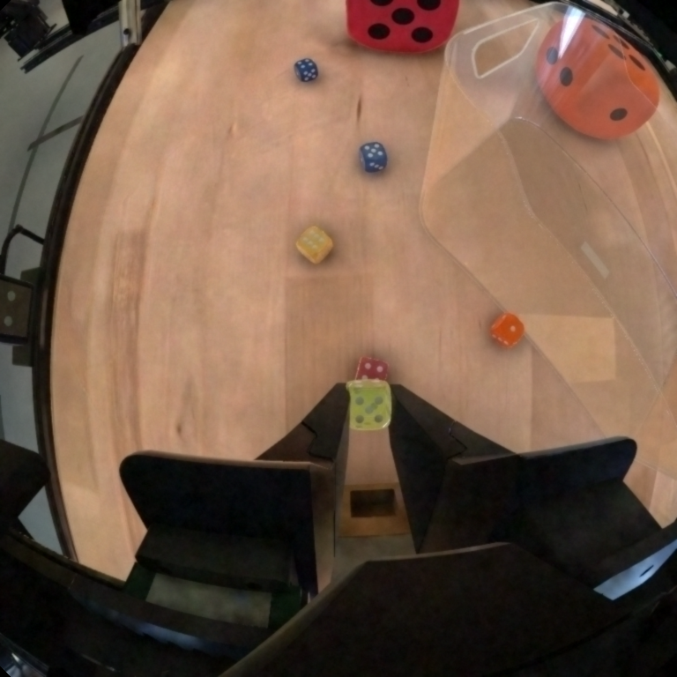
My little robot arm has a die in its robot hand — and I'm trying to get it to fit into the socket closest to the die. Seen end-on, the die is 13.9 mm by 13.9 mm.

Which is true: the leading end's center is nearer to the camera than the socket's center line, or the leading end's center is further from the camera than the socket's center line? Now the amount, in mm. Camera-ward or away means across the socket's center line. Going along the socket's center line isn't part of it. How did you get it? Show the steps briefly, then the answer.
Leading end at (367, 423), socket at (373, 502)
Gap along the axis ≈ 35.1 mm
Pushed straight in, it lands at (367, 506)
Its miss has a component of 3.9 px nearer to the camera
Scale that way ≈ 1.53 px/mm
Offset = 3.9 / 1.53 = 2.5 mm
Final answer: Nearer, 2.5 mm
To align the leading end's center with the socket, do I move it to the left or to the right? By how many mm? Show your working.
Leading end at (367, 423), socket at (373, 502)
Gap along the axis ≈ 35.1 mm
Pushed straight in, it lands at (367, 506)
Its miss has a component of 6.1 px to the left
Scale that way ≈ 2.63 px/mm
Offset = 6.1 / 2.63 = 2.3 mm
Final answer: Right, 2.3 mm
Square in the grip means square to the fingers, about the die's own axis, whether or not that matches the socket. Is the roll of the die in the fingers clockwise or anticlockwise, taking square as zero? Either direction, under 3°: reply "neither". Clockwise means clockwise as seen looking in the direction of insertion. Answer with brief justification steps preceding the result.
Across its leading end, its midline runs from (346, 423) to (387, 422)
Square in the fingers, that would run from (346, 424) to (387, 422)
So it's rolled about 1° clockwise
Final answer: neither
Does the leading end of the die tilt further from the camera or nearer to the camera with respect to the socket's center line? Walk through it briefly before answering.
If it were straight, the die would be seen about 67° from end-on
It's seen about 70° from end-on
Its back end leans 70 - 67 = 3° further from the camera, so its leading end points nearer to the camera
Final answer: Nearer
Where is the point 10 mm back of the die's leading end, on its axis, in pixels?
(367, 394)
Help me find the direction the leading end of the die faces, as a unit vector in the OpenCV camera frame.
[0.02, 1.00, 0.08]
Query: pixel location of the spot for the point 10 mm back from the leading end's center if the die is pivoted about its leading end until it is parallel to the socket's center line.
(367, 395)
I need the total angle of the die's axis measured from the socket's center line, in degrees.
3°
